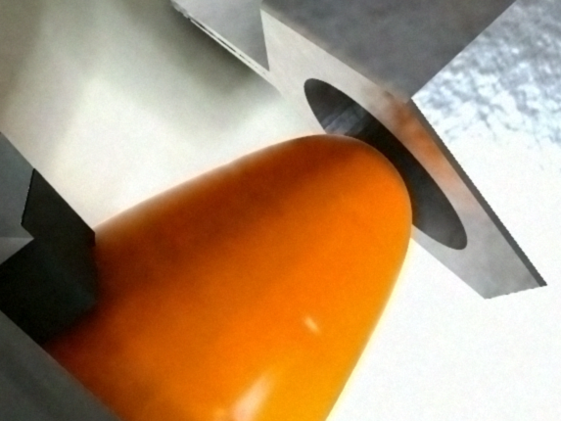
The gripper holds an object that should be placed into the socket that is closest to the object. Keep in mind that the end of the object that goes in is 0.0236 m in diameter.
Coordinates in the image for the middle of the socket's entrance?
(381, 165)
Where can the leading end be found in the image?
(387, 162)
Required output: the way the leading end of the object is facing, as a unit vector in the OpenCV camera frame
[0.74, -0.65, 0.18]
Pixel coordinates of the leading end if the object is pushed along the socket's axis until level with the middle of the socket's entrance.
(393, 156)
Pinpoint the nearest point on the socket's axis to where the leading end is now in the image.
(375, 170)
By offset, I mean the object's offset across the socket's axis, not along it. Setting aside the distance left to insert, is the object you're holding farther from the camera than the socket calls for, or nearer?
Nearer
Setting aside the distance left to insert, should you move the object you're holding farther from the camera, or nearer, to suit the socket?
Farther
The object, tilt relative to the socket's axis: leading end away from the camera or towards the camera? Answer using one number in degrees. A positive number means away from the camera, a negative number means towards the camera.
-1.2
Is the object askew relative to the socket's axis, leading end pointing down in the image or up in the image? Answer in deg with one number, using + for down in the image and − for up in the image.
0.4
